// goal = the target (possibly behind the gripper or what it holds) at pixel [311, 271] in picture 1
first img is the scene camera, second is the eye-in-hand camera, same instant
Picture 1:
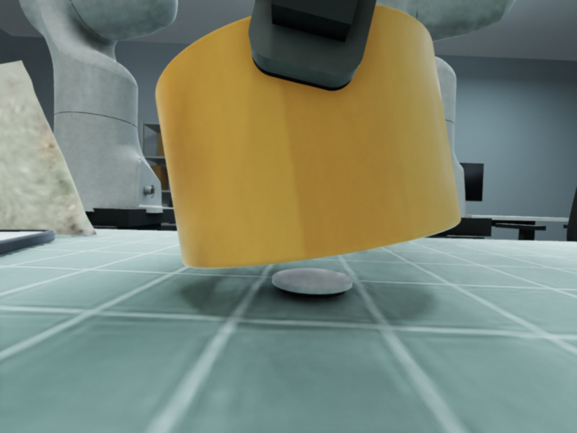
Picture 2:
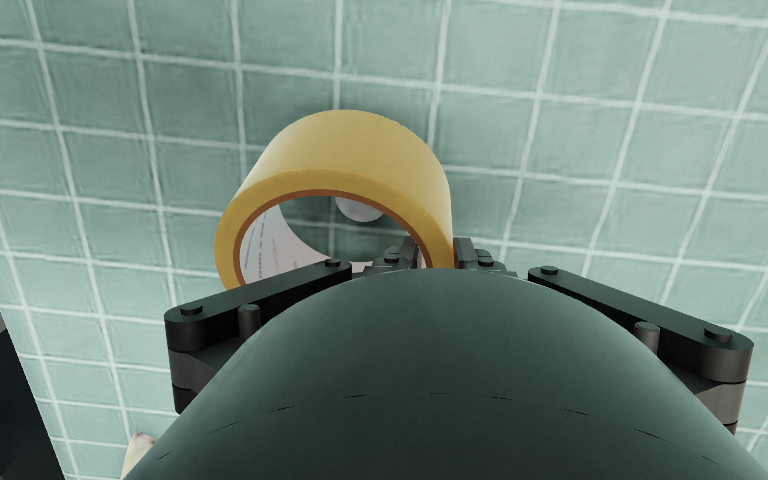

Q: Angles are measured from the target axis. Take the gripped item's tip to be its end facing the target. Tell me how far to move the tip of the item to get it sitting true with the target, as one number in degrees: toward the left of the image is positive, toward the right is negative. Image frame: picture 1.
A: 10.8°

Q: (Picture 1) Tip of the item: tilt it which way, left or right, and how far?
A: 10.8° to the left

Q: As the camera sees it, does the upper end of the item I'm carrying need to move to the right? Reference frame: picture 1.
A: Yes

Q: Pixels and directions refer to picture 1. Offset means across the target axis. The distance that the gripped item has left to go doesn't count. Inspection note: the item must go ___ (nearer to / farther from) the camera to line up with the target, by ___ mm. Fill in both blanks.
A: Nearer to, 3.7 mm

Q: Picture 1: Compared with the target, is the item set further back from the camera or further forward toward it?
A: Further back

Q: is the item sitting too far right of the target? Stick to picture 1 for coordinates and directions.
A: yes

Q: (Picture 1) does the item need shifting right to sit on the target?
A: no
